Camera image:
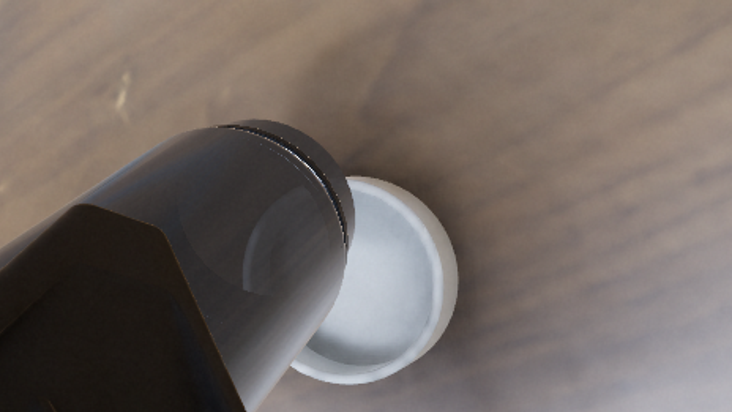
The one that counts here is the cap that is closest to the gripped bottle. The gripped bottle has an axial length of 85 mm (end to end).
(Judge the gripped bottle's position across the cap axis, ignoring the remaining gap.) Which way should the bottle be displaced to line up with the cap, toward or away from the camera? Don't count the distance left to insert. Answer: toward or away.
toward
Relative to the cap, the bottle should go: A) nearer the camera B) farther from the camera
A
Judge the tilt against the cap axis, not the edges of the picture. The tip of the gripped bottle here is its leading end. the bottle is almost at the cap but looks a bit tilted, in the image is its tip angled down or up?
its tip is angled up.
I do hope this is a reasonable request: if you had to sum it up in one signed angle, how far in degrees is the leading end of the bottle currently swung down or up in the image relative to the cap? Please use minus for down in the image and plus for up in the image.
+15.7°
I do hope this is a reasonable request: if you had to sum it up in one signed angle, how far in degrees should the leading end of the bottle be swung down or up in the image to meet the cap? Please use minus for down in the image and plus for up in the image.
-15.7°
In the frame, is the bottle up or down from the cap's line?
It's up from the line in the frame.
